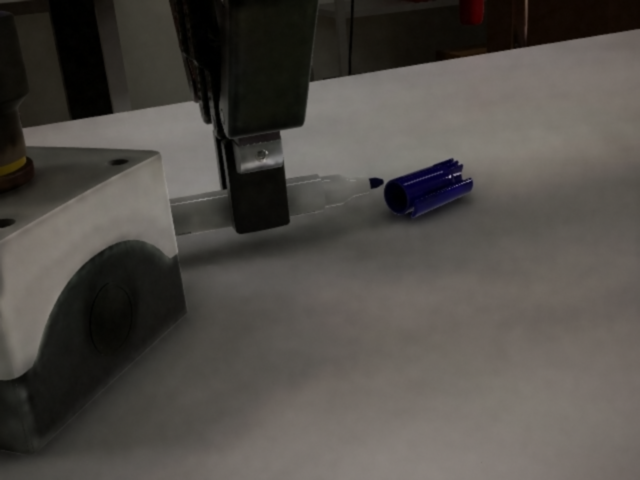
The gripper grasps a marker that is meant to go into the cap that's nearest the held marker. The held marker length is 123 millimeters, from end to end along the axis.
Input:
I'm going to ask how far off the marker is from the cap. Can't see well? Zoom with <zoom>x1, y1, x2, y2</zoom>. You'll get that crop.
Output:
<zoom>290, 110, 430, 250</zoom>
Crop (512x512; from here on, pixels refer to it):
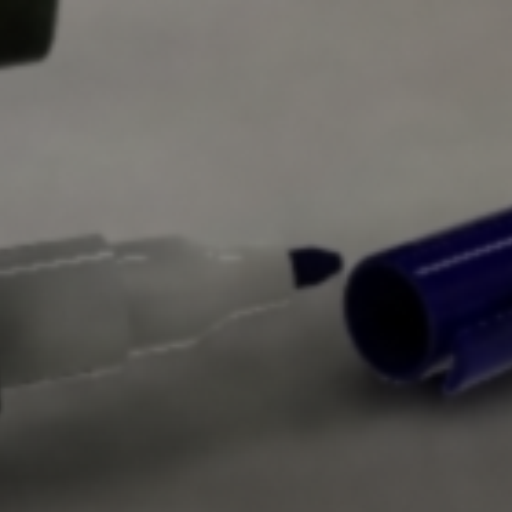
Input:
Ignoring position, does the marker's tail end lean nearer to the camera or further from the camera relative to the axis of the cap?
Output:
further
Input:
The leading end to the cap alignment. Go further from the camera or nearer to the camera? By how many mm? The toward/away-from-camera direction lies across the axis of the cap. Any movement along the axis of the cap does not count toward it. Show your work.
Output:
Leading end at [343, 261], cap at [388, 319]
Gap along the axis ≈ 6.1 mm
Pushed straight in, it lands at [381, 247]
Its miss has a component of 18.2 px nearer to the camera
Scale that way ≈ 5.81 px/mm
Offset = 18.2 / 5.81 = 3.1 mm
So: further, 3.1 mm
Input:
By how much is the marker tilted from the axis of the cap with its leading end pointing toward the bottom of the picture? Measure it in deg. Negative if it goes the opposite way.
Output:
9
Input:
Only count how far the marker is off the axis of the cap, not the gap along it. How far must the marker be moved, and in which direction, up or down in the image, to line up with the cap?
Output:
8.1 mm down
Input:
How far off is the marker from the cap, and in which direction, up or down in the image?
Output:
8.1 mm up
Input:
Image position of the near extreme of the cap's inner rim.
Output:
[424, 307]
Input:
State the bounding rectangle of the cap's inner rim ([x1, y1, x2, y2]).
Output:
[348, 264, 429, 374]
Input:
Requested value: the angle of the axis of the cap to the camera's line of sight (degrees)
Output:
48°
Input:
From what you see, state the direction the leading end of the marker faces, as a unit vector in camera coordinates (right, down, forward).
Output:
[0.94, -0.18, 0.28]
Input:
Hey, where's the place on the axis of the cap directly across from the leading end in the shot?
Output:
[350, 333]
